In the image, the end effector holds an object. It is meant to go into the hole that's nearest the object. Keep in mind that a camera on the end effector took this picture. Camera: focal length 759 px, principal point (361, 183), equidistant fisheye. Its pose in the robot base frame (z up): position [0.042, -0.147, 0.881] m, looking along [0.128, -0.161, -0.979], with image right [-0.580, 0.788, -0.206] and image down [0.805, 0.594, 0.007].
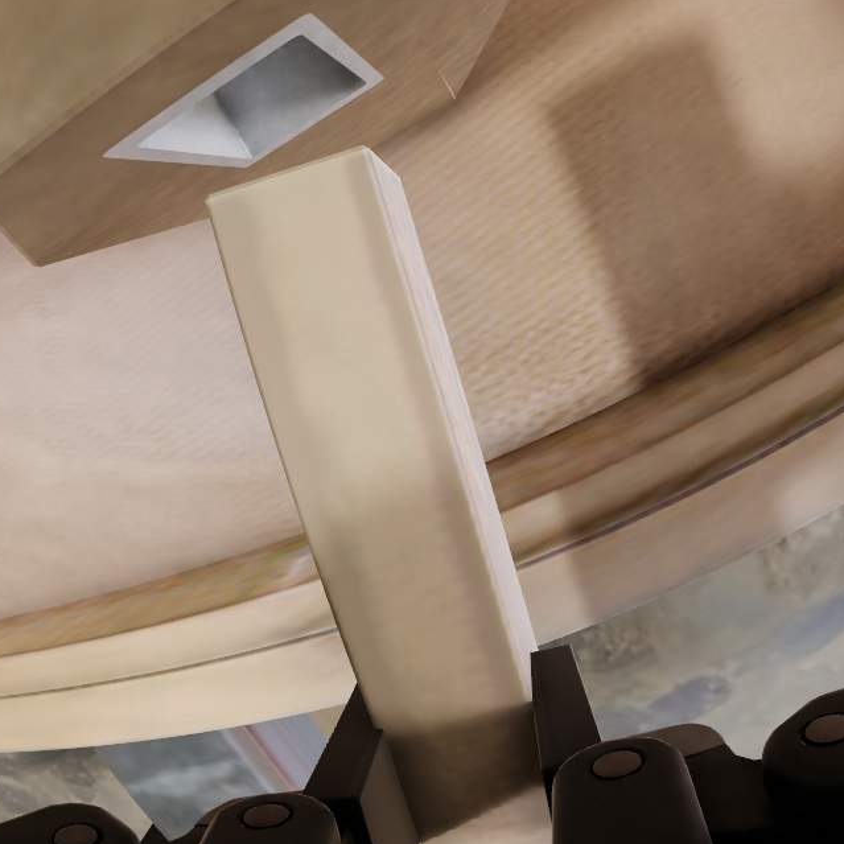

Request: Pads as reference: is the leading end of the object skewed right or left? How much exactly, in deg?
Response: 4° left

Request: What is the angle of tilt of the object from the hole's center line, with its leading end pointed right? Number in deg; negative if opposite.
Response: 14

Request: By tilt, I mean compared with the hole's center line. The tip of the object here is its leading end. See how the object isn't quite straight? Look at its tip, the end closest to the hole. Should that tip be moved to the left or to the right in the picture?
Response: Left

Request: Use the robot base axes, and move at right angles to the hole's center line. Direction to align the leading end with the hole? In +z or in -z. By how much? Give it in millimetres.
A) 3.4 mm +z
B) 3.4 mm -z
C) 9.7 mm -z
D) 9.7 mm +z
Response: A

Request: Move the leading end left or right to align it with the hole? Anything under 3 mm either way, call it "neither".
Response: neither

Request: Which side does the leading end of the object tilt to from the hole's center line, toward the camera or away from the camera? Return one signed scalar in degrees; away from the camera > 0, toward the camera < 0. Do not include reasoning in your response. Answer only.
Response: 1

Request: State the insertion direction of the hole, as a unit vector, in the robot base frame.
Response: [-0.38, -0.93, 0.00]

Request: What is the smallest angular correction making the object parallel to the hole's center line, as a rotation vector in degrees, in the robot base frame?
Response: [-4, 2, 14]

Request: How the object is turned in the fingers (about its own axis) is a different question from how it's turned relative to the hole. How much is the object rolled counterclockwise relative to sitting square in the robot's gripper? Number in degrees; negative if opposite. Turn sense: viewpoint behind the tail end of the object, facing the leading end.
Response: 1

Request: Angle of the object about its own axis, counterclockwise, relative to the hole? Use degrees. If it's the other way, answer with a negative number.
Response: -4

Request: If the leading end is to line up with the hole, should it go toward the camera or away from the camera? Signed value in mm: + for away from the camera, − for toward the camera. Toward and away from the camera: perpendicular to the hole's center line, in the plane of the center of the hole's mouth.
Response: -3.4

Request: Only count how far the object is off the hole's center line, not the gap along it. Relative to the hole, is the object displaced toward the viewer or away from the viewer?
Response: Away from the viewer
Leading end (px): (316, 184)
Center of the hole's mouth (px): (269, 109)
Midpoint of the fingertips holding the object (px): (476, 722)
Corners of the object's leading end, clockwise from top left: (201, 196), (366, 142), (399, 175), (281, 212)
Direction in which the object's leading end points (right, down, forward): [-0.28, -0.95, 0.12]
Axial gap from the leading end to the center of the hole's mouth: 11.3 mm
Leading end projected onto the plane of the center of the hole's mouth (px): (274, 113)
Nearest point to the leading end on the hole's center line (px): (312, 182)
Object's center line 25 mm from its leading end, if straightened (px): (411, 344)
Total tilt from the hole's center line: 14°
